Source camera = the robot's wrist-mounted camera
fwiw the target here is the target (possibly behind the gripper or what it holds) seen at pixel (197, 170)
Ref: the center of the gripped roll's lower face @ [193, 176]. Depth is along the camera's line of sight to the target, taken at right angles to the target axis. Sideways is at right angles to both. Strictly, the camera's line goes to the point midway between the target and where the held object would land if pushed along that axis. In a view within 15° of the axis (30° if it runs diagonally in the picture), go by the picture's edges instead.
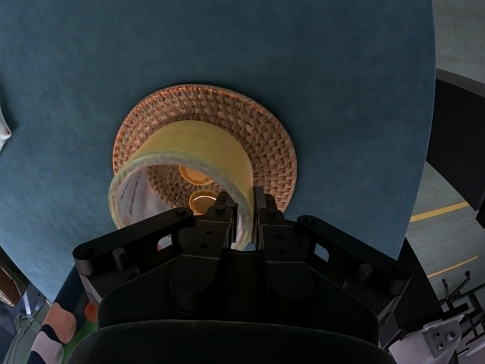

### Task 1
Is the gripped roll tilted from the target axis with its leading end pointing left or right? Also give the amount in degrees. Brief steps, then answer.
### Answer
Leading end at [193, 176]
30 mm back along its center line: [184, 200]
If it were straight, that would be at [184, 200]
The difference has a component of 0.2 px right
At about 1.51 px/mm, that's 0.2 / 1.51 = 0.1 mm
Its rear end leans asin(0.1 / 30) = 0° that way
So: 0 deg

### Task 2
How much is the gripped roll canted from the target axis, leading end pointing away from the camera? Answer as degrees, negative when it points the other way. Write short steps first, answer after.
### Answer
Leading end at [193, 176]
30 mm back along its center line: [184, 200]
If it were straight, that would be at [184, 200]
The difference has a component of 0.3 px towards the camera
At about 1.16 px/mm, that's 0.3 / 1.16 = 0.3 mm
Its rear end leans asin(0.3 / 30) = 1° that way, so its leading end points away from the camera
So: +1

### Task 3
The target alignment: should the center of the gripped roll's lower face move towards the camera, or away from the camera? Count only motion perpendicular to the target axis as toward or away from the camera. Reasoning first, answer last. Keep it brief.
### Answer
Leading end at [193, 176], target at [197, 170]
Gap along the axis ≈ 1.7 mm
Pushed straight on, it lands at [194, 175]
Its miss has a component of 5.4 px away from the camera
Scale that way ≈ 1.1 px/mm
Offset = 5.4 / 1.1 = 4.9 mm
So: Towards
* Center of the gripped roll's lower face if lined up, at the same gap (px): [196, 171]
